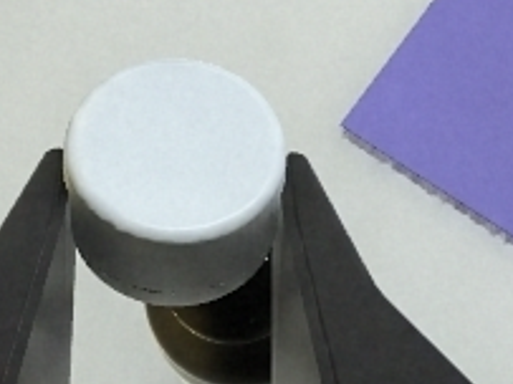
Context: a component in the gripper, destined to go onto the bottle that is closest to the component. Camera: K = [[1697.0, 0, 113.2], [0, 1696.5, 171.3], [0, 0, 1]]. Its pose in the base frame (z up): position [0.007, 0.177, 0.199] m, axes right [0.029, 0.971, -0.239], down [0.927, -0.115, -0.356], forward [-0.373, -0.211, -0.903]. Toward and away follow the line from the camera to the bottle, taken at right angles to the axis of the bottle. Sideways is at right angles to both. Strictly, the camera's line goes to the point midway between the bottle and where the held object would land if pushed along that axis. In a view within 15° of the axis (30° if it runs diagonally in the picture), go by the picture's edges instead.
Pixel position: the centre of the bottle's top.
x=228, y=261

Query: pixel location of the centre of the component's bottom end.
x=173, y=216

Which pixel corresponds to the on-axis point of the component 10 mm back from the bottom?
x=174, y=163

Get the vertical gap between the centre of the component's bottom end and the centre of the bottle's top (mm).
13 mm

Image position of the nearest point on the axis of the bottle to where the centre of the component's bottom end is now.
x=204, y=221

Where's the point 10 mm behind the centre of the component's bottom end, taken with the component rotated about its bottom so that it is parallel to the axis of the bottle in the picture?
x=151, y=182

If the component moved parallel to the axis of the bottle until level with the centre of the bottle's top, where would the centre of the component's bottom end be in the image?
x=198, y=256

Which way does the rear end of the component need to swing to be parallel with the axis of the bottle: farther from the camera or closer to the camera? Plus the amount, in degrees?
closer, 4°

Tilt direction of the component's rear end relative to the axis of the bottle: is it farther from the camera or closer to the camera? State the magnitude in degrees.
farther, 4°

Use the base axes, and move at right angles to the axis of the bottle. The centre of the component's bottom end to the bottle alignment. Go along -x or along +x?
+x

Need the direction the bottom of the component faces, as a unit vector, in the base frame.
[0.19, -0.22, -0.96]

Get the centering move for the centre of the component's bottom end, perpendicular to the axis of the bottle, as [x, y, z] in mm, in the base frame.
[0.9, 3.2, 0.0]

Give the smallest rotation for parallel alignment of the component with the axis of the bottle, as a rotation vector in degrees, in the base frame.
[13, 11, 0]

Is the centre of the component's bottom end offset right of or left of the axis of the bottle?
left

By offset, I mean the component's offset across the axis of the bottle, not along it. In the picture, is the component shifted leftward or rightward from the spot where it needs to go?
It's shifted leftward.

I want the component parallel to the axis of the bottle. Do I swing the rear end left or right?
left

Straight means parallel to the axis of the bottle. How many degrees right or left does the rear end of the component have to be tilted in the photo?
16° left.

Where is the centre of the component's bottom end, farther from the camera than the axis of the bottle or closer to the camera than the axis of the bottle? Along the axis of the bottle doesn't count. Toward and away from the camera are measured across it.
farther

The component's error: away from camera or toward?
Away from the camera.
